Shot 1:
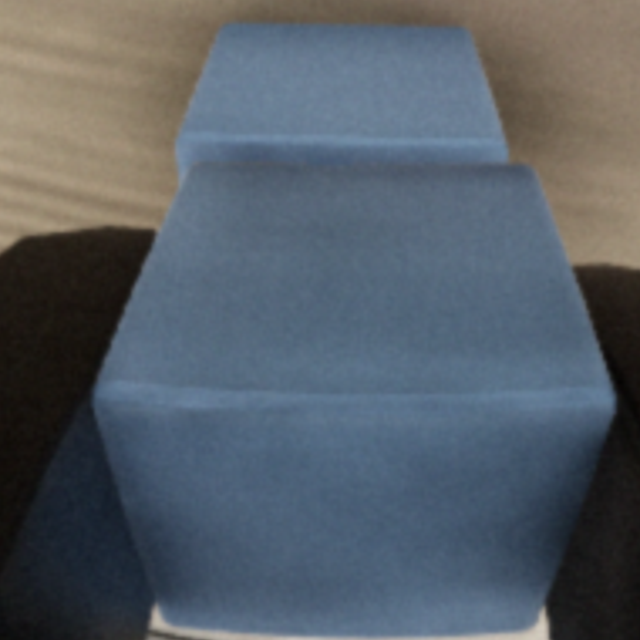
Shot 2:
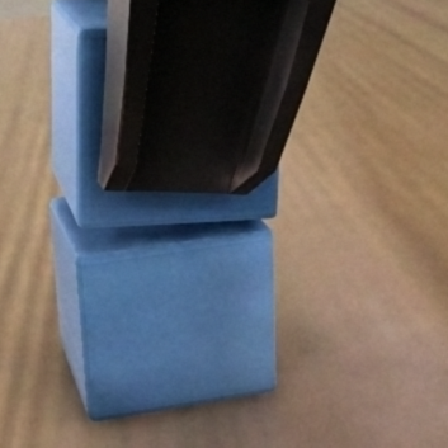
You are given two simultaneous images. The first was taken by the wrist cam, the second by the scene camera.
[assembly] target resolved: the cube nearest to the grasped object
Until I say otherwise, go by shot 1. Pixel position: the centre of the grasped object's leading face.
(359, 296)

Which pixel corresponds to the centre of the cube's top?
(337, 272)

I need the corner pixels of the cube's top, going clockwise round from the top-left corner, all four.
(167, 138), (513, 148), (474, 372), (200, 362)

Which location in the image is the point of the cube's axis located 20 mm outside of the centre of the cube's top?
(327, 445)

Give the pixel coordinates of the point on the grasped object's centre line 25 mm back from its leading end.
(356, 524)

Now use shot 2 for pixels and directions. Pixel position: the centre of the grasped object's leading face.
(157, 192)

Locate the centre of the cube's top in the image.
(154, 210)

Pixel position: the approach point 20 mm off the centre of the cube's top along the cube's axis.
(144, 82)

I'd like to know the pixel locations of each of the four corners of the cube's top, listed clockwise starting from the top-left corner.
(48, 194), (220, 172), (275, 228), (73, 256)

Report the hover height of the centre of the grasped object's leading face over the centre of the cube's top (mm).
3 mm

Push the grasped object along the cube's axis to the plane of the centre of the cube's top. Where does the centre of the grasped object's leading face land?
(159, 214)

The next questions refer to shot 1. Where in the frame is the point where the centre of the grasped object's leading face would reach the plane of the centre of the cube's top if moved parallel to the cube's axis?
(360, 270)

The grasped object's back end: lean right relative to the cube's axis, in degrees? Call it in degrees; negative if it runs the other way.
0.5

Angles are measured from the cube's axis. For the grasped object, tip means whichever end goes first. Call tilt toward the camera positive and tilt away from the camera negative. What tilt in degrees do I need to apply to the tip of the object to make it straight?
+5.3°

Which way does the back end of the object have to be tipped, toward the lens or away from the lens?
Away from the lens

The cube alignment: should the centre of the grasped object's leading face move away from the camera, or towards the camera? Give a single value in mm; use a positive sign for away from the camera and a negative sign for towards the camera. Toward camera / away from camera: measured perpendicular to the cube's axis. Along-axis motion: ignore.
0

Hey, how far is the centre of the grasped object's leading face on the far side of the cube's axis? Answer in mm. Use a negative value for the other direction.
0

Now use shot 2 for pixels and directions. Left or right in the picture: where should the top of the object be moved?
Left

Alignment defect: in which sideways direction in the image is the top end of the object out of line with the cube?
Right

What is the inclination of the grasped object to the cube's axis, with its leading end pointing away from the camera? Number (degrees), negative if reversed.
-0.4
